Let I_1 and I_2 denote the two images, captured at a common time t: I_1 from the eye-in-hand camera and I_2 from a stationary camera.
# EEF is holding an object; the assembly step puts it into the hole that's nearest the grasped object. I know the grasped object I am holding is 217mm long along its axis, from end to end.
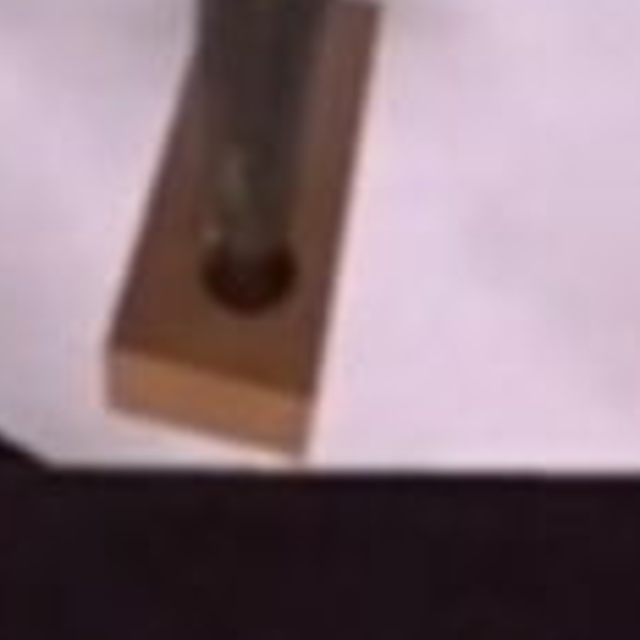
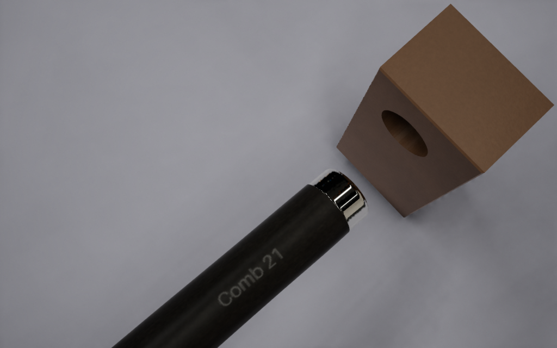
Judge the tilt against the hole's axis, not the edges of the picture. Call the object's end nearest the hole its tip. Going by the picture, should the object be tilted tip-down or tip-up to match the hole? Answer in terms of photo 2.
tip-up

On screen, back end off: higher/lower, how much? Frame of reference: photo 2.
Higher, 2°

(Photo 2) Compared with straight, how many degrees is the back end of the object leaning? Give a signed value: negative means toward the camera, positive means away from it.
-7°

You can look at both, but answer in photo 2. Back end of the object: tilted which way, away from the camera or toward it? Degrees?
Toward the camera, 7°

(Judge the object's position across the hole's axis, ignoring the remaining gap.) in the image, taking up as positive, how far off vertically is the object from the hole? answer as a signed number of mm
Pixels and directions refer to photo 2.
-1.2 mm

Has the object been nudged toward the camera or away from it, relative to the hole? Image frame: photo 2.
Toward it

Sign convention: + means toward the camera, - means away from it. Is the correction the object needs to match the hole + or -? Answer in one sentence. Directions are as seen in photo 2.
The correction is -.

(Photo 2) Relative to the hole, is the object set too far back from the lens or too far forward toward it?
Too far forward toward the lens, 3.1 mm.
